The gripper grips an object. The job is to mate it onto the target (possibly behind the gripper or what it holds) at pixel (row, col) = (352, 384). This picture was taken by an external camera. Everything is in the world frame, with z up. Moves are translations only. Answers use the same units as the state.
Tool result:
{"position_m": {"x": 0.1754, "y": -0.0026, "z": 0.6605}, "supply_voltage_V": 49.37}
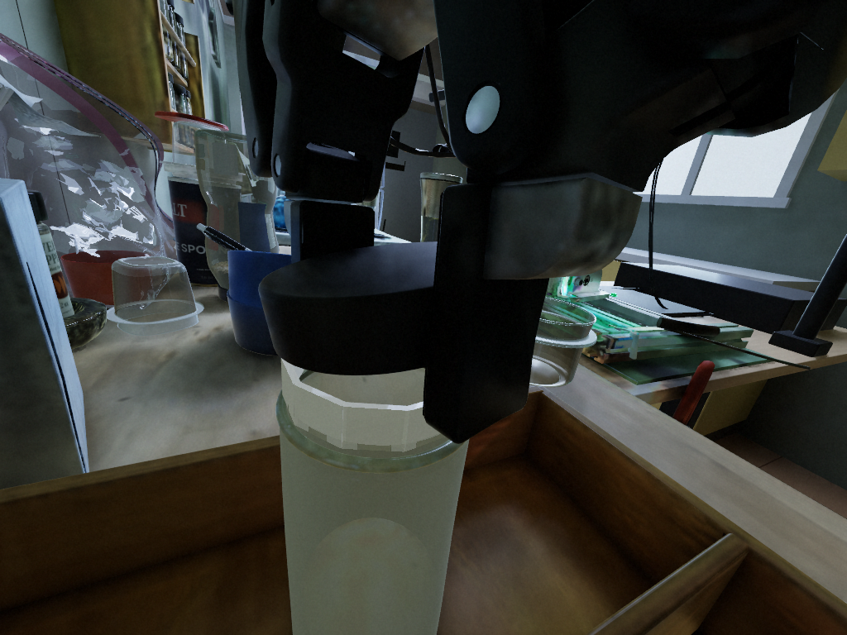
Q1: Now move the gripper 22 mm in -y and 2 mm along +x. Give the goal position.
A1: {"x": 0.1774, "y": -0.0246, "z": 0.6605}

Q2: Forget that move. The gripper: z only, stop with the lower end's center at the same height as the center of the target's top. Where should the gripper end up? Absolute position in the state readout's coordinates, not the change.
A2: {"x": 0.1754, "y": -0.0026, "z": 0.6516}

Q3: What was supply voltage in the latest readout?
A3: 49.37 V
